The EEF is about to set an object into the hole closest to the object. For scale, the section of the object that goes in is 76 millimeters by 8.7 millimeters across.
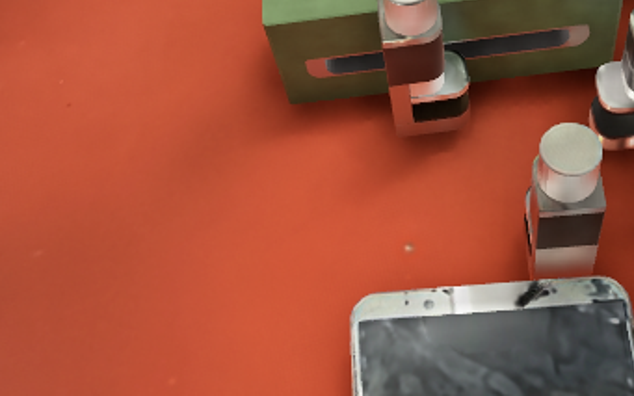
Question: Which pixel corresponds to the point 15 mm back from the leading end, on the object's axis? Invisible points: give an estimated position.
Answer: (492, 340)
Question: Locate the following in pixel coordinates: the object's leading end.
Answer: (486, 287)
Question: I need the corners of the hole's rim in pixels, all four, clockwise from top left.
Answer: (324, 58), (570, 27), (568, 45), (328, 75)
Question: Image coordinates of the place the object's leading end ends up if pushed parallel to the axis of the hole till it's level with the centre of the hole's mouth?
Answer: (452, 56)
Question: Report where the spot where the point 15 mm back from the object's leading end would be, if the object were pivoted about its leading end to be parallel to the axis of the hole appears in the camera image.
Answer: (493, 340)
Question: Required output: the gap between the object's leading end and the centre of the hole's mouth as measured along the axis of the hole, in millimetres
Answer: 77.9
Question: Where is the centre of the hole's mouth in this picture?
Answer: (446, 52)
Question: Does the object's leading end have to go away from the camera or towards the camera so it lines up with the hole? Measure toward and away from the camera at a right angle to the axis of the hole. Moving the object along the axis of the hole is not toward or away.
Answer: towards
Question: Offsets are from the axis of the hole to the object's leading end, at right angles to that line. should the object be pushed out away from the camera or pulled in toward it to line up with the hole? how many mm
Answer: pulled in toward the camera, 2.7 mm
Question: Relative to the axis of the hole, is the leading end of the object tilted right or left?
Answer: right
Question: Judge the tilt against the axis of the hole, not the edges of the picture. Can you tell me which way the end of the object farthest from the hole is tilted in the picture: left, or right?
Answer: Left
